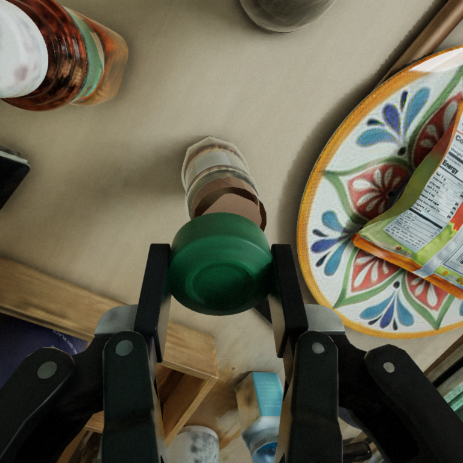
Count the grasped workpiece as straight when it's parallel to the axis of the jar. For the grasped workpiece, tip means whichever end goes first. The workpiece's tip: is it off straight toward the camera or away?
Toward, by 10°.
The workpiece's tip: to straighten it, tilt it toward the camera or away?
Away, by 10°.
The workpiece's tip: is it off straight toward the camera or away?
Toward, by 10°.
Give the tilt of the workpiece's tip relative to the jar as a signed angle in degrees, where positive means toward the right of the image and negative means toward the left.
+6°
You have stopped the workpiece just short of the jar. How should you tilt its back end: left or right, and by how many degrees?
Right, 6°
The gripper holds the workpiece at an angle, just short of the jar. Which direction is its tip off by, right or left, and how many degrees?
Right, 6 degrees
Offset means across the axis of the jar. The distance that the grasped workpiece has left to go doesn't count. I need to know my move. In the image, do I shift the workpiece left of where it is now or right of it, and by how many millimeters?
Right of it, 7.4 mm
